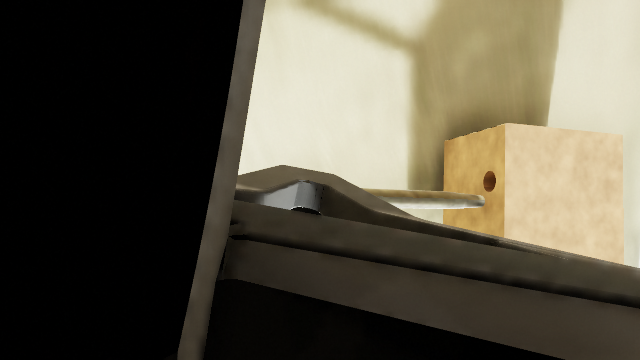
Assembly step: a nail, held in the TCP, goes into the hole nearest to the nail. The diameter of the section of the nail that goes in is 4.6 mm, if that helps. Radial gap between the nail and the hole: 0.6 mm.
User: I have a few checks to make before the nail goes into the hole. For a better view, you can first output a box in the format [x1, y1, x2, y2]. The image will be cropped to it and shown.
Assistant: [350, 100, 520, 270]
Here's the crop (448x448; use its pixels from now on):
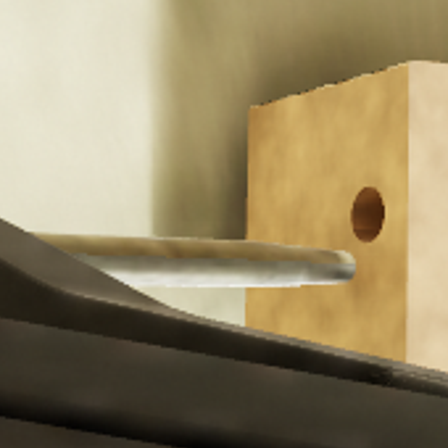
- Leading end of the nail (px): [344, 267]
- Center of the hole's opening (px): [367, 214]
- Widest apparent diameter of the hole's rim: 57 px
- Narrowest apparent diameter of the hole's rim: 34 px
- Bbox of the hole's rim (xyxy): [351, 186, 384, 242]
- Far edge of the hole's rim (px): [350, 214]
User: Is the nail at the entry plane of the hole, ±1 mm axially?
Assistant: Yes
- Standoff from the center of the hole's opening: 0.1 cm
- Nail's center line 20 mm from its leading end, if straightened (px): [168, 257]
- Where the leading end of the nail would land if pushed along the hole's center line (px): [350, 267]
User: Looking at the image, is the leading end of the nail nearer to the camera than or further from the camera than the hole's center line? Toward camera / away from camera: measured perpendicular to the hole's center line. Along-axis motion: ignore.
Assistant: Further
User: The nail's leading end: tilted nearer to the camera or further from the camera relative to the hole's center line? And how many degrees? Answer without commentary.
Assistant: 10 degrees further
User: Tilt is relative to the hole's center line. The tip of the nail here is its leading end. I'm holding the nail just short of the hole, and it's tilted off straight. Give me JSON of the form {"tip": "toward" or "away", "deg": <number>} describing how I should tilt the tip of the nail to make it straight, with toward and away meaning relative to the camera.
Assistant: {"tip": "toward", "deg": 10}
